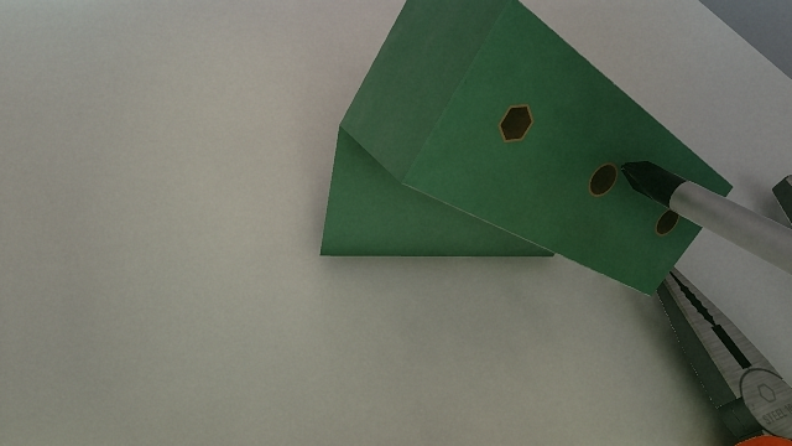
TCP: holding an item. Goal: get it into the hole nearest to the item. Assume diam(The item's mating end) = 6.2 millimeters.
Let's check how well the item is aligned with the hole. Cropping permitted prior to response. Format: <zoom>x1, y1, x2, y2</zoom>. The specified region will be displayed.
<zoom>550, 100, 730, 280</zoom>
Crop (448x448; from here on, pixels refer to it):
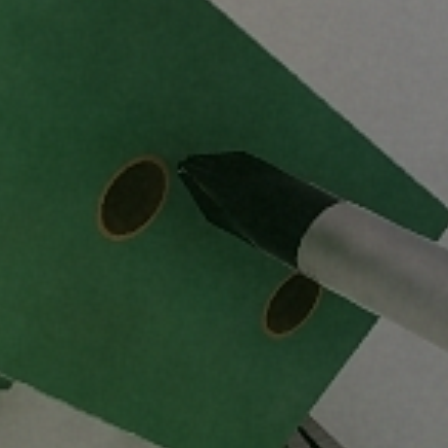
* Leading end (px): x=185, y=166
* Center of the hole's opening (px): x=133, y=198
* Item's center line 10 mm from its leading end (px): x=280, y=215
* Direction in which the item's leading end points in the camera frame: [-0.40, -0.47, 0.79]
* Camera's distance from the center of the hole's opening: 12.2 cm
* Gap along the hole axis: 3.0 mm
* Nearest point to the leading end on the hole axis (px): x=158, y=212
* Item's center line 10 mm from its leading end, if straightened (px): x=281, y=213
